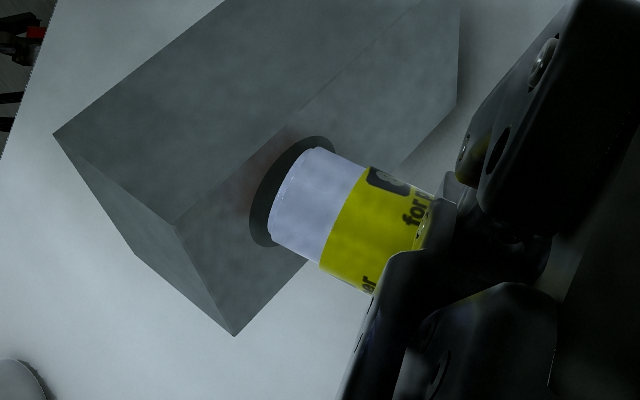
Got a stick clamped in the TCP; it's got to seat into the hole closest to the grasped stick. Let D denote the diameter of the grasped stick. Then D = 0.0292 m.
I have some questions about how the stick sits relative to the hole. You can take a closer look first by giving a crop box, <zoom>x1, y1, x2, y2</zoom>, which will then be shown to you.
<zoom>120, 40, 440, 360</zoom>
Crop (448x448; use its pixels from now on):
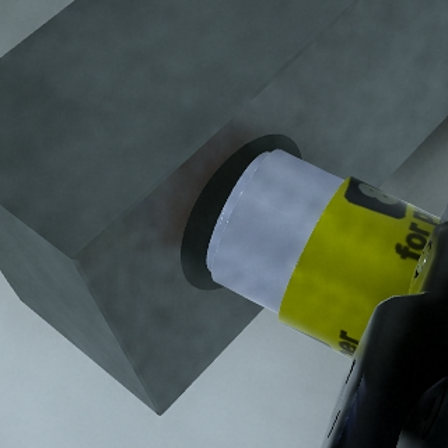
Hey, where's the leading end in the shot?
[237, 210]
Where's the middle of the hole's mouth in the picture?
[244, 214]
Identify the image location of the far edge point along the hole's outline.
[279, 236]
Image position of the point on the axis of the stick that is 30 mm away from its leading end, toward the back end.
[386, 284]
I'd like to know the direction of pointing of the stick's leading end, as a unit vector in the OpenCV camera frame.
[-0.88, -0.44, 0.17]
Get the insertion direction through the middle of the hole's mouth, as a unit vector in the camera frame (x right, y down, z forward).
[-0.74, -0.47, 0.47]
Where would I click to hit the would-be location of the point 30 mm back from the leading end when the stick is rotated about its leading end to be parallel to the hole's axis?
[367, 294]
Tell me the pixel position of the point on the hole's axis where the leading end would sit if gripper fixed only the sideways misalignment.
[260, 224]
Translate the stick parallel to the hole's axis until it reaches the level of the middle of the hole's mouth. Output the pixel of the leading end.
[221, 200]
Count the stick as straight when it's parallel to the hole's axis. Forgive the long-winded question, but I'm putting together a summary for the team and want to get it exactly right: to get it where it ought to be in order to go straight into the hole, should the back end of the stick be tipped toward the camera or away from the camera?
Toward
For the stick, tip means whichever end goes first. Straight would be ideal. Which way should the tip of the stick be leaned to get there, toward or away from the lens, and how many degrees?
Away from the lens, 18°
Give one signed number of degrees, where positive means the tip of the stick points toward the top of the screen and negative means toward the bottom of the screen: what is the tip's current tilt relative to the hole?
-6
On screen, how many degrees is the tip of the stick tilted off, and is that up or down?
6°, down
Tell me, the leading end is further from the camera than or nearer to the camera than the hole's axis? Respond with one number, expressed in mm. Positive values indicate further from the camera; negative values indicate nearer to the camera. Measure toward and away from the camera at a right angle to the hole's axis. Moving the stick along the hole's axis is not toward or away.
-9.7
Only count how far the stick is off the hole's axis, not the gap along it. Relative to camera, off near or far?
Near
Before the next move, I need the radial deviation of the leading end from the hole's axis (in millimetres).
9.7 mm
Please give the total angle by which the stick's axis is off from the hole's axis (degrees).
19 degrees
